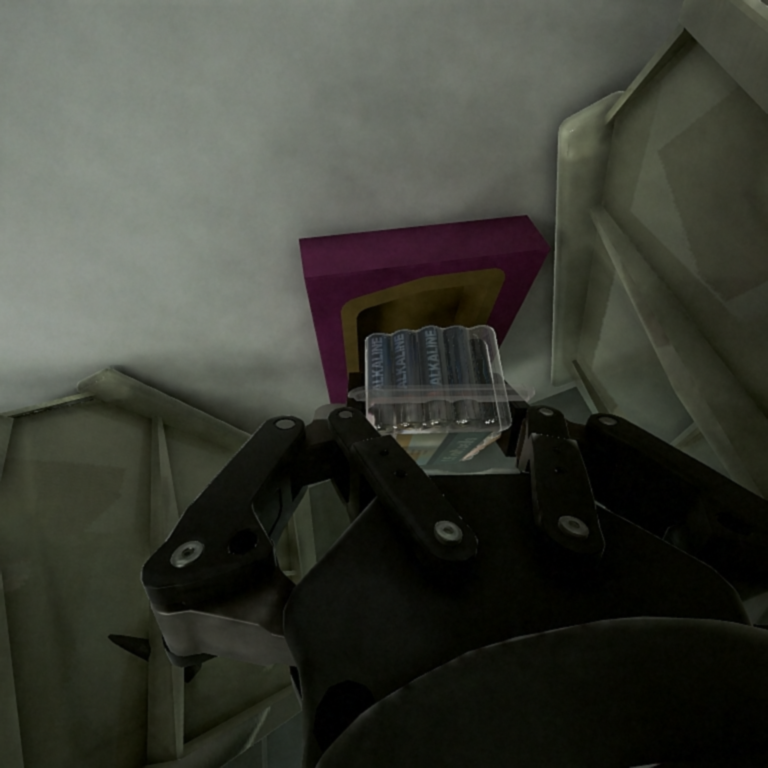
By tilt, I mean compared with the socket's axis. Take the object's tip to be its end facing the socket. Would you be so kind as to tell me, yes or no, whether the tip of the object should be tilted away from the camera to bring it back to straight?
Yes
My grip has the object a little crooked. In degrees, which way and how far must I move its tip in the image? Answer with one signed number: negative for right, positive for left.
12°
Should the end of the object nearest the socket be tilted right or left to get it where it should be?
left
